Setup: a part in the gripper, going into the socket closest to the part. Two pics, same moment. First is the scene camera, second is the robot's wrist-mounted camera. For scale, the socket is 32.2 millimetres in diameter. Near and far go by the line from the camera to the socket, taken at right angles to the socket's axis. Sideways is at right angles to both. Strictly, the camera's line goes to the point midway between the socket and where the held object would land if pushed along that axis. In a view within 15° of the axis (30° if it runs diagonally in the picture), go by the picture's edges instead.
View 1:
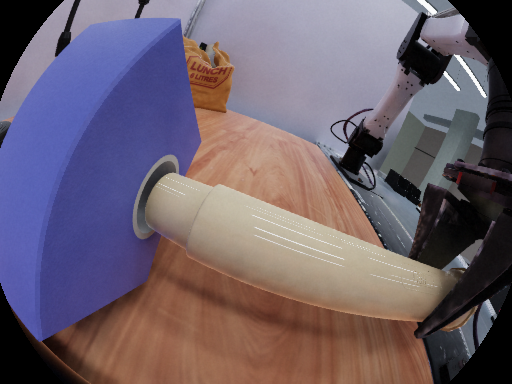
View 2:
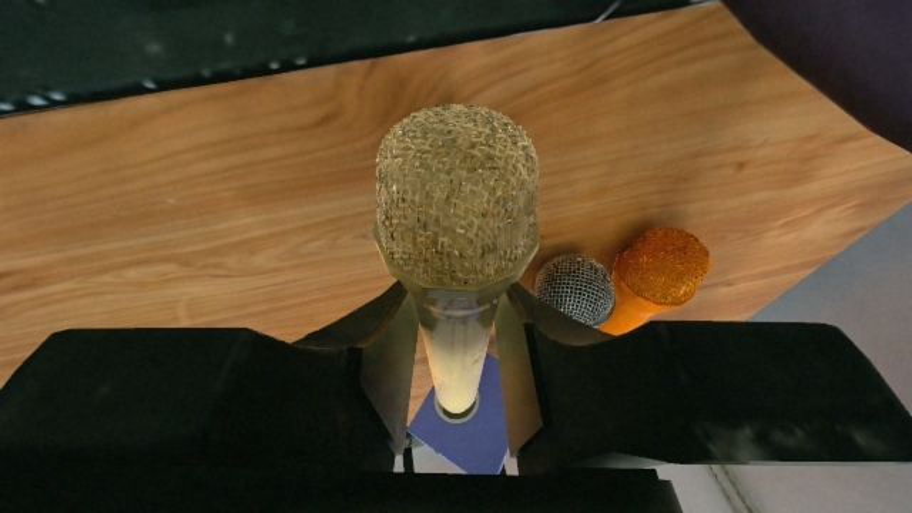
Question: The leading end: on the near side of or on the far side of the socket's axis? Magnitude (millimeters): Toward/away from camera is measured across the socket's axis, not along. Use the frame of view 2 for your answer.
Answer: Far side, 0.4 mm

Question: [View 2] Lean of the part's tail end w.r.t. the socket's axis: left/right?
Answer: Right
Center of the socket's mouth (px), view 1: (158, 197)
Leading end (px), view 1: (162, 200)
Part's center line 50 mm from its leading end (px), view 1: (273, 249)
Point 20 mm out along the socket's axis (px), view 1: (201, 215)
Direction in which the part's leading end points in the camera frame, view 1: [-0.92, -0.38, 0.02]
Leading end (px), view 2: (456, 396)
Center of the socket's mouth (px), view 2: (456, 398)
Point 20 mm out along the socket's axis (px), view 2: (454, 391)
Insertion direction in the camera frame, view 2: [0.11, 0.61, 0.78]
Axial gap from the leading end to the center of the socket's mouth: 1.8 mm
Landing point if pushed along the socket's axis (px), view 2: (456, 397)
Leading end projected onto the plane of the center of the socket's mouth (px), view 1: (158, 198)

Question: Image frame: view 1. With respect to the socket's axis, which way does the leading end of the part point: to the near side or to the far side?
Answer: Far side

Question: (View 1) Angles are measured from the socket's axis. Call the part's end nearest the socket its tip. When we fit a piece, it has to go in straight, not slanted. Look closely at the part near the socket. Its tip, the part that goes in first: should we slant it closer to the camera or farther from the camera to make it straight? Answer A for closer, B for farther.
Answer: A
